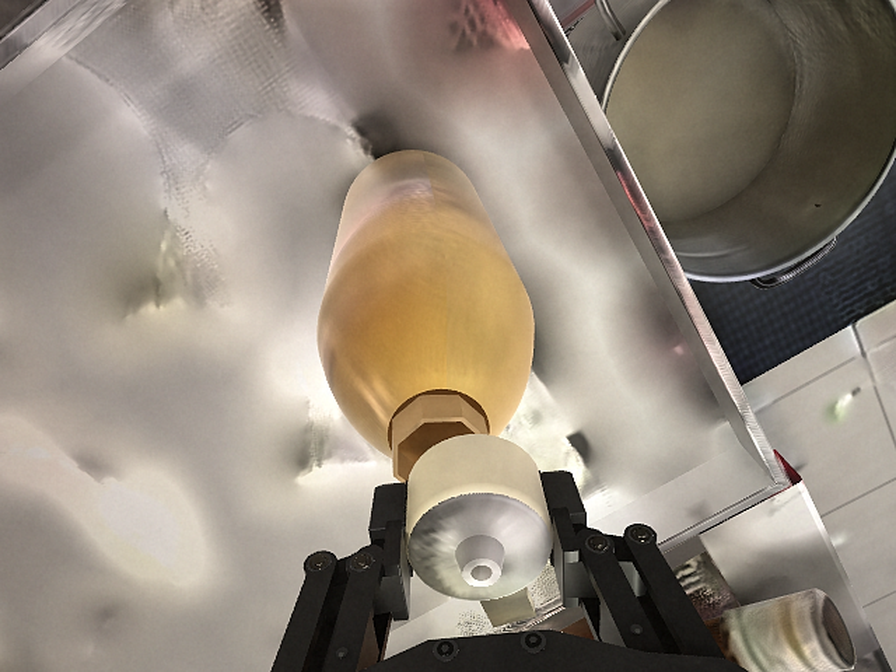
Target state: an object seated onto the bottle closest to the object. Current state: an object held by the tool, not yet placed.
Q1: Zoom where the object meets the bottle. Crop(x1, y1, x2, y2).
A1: crop(340, 330, 610, 600)
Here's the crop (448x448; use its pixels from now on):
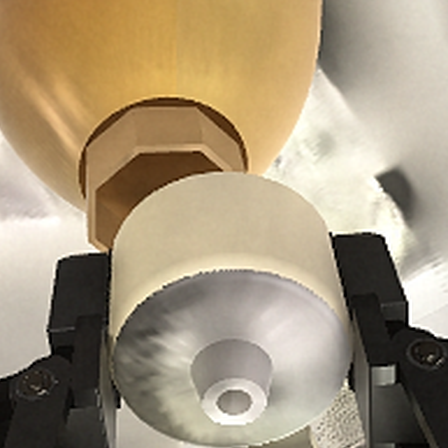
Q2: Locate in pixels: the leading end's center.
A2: x=222, y=260
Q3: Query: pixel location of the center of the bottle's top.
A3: x=168, y=212
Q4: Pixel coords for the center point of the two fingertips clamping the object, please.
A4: x=222, y=273
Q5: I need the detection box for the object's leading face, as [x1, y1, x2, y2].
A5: [112, 167, 333, 345]
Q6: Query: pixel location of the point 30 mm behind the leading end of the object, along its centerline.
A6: x=233, y=396
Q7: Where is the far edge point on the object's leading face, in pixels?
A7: x=236, y=344
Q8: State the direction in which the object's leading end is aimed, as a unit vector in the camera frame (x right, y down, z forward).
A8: [-0.01, -0.43, 0.90]
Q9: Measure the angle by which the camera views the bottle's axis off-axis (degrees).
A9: 37°
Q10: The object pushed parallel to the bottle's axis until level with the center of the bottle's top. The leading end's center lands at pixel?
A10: x=208, y=193
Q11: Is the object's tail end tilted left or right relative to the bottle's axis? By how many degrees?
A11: left, 5°
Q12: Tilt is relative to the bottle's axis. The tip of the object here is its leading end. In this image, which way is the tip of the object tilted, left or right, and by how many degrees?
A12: Right, 5 degrees
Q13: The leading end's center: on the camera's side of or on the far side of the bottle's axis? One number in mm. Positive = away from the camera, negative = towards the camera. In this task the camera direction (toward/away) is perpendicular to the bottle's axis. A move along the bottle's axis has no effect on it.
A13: -2.6
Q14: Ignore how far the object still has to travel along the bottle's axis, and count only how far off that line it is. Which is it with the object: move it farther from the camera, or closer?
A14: Move it farther from the camera, 2.6 mm.
